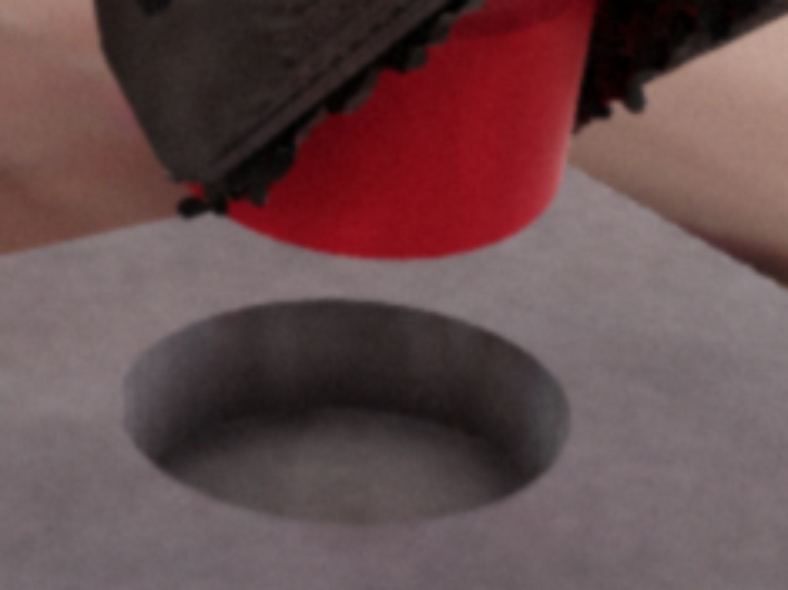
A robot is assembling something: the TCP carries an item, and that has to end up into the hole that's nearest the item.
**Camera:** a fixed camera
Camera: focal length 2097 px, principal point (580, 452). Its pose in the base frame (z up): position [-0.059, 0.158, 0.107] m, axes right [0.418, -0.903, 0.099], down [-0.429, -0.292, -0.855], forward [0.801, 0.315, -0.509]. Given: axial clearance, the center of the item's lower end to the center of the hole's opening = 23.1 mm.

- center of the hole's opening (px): (348, 401)
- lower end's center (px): (363, 145)
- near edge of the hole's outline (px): (342, 524)
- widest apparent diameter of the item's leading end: 406 px
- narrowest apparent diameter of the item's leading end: 215 px
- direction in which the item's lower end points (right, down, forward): [-0.17, 0.76, 0.63]
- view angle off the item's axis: 58°
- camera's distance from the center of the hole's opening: 17.8 cm
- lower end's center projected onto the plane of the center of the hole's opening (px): (350, 398)
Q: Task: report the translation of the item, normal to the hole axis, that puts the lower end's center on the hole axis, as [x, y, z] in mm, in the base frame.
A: [-0.6, -0.1, 0.0]
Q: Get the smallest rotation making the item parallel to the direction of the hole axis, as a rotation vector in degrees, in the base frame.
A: [-7, 6, 0]
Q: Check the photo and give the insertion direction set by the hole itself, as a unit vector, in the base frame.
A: [0.00, 0.00, -1.00]
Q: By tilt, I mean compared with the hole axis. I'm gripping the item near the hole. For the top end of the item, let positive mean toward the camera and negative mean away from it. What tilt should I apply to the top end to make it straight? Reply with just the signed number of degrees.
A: -9
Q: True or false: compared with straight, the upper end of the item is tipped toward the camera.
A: True
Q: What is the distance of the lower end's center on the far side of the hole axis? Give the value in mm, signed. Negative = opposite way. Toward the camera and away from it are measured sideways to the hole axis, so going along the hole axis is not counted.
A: 1
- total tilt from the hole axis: 10°
